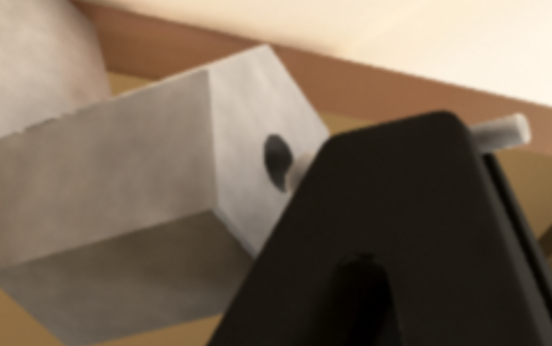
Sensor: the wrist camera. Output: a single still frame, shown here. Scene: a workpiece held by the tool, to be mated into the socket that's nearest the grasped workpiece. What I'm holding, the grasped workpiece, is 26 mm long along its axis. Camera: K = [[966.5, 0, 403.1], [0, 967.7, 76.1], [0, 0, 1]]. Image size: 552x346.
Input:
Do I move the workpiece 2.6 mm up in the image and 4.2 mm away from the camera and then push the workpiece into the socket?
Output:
No. Tilt the workpiece's tail end 6° away from the camera, pivoting on its leading end. Then make that move, and guide it straight in.
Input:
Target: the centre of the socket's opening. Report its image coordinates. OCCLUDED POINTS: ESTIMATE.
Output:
(280, 163)
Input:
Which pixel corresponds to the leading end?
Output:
(294, 185)
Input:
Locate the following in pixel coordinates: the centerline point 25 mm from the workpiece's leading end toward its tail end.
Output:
(516, 132)
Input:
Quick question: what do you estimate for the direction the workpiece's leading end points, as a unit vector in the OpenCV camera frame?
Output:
[-0.86, 0.24, 0.44]
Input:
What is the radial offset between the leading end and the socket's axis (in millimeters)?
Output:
4.9 mm
